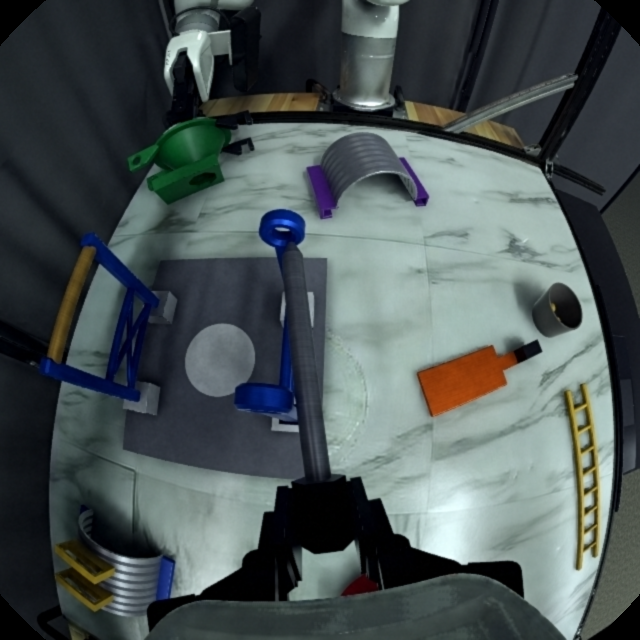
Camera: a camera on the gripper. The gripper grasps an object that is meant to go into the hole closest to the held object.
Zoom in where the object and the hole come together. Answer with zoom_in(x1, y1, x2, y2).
zoom_in(240, 200, 340, 300)
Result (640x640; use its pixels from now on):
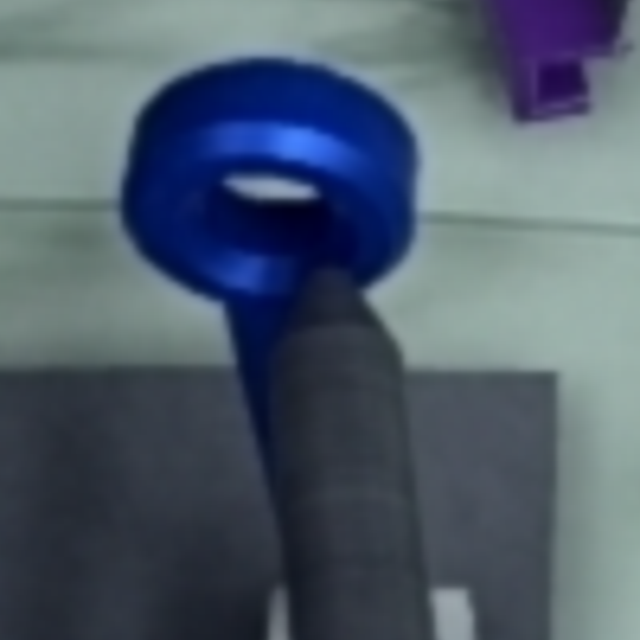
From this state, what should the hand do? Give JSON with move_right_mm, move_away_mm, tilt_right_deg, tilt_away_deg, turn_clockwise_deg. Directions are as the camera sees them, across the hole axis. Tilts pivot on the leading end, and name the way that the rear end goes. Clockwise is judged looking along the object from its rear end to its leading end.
{"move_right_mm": -6.2, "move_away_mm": 3.5, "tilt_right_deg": -9, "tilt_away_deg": 0, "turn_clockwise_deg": 0}
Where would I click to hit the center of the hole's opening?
(263, 237)
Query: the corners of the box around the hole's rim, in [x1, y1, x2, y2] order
[177, 182, 350, 288]
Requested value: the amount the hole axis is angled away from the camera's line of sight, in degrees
52°
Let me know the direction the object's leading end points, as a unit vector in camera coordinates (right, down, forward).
[-0.13, -0.93, 0.35]
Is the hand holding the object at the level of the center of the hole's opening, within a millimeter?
no
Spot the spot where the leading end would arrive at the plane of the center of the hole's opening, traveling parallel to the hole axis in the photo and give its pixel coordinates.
(333, 221)
